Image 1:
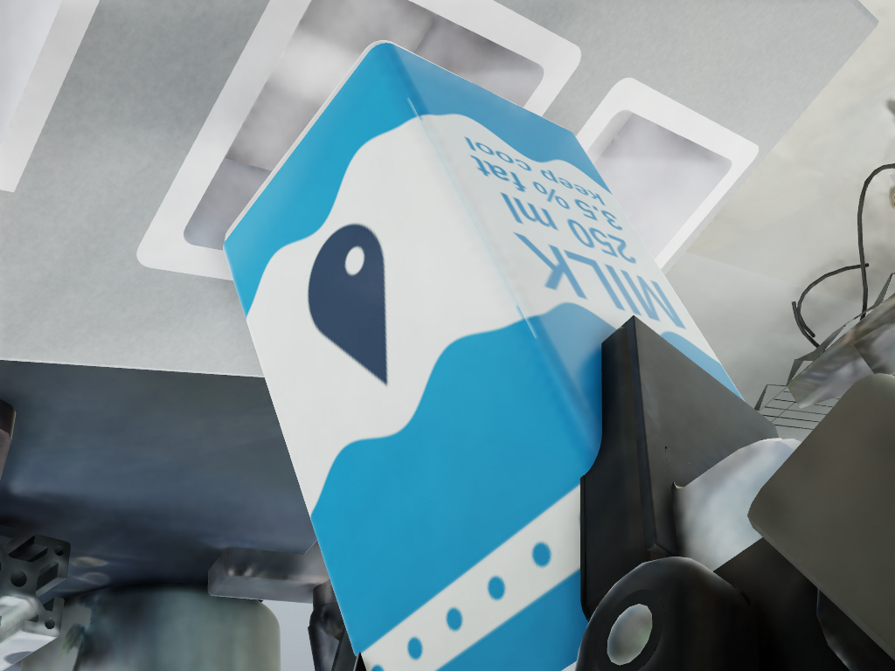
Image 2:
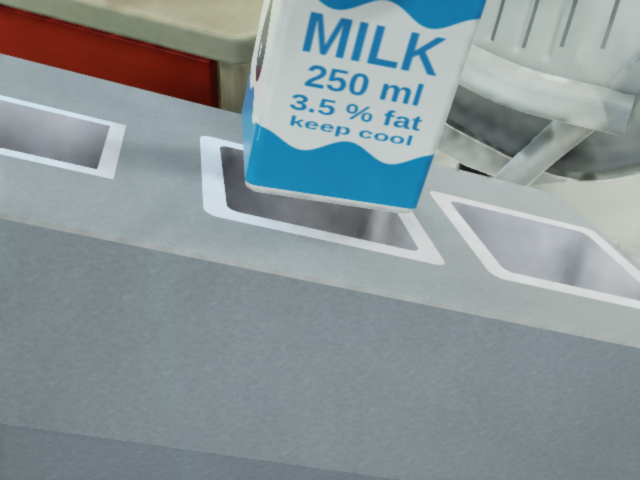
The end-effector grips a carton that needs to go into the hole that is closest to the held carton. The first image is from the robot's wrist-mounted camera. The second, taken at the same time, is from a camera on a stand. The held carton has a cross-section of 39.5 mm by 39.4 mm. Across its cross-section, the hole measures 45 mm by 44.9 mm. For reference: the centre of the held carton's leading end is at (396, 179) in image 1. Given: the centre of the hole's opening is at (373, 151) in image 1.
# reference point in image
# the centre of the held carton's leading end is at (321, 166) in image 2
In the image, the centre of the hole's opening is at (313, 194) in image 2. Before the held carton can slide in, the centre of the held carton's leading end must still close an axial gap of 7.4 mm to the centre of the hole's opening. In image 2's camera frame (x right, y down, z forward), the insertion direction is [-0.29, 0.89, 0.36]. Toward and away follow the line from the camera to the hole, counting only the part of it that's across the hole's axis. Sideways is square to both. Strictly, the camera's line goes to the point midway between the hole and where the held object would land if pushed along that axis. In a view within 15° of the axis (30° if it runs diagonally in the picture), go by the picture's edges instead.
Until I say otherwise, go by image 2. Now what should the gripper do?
Swing the carton's back end 2.5° to the right and 9.4° away from the viewer, pivoting on its leading end. Then push it straight in.
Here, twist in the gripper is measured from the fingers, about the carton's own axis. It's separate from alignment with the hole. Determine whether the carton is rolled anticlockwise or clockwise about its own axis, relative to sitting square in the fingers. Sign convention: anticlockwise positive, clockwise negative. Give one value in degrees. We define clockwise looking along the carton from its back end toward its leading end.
+0.4
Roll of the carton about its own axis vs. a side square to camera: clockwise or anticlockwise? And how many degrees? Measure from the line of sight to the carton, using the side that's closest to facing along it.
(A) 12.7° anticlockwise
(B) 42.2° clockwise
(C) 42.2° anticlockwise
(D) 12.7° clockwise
A
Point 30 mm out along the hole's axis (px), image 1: (475, 280)
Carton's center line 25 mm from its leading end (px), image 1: (458, 308)
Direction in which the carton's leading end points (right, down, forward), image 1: [-0.36, -0.77, 0.53]
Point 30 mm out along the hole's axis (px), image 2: (350, 76)
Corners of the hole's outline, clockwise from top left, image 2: (219, 144), (378, 182), (421, 252), (227, 209)
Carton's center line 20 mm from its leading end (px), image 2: (342, 89)
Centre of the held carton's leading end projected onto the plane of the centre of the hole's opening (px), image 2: (312, 194)
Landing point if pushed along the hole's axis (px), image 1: (373, 150)
